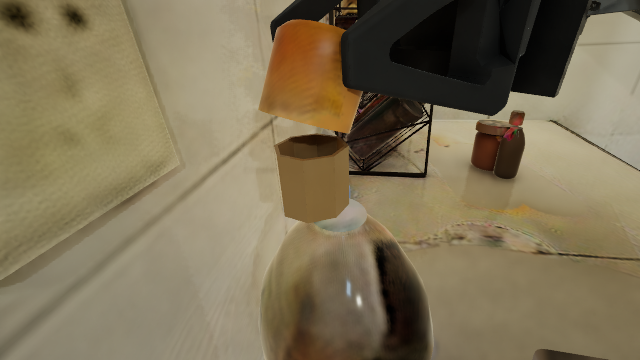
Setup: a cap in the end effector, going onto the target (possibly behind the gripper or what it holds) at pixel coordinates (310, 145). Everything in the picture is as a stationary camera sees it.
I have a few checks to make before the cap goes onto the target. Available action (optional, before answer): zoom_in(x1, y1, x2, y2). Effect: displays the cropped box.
zoom_in(240, 30, 420, 210)
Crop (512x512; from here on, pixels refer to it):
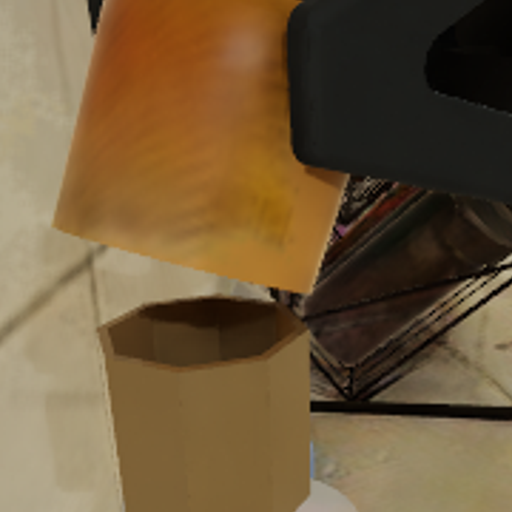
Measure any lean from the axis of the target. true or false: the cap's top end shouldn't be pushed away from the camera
true
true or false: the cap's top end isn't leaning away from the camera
false
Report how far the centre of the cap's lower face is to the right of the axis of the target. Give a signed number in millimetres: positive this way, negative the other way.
-1.5
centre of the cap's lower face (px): (183, 259)
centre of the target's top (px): (200, 328)
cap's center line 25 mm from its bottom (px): (233, 51)
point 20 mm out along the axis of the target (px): (188, 173)
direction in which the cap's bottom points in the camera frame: [-0.25, 0.94, 0.22]
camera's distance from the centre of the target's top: 11.0 cm
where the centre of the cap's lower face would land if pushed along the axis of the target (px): (189, 332)
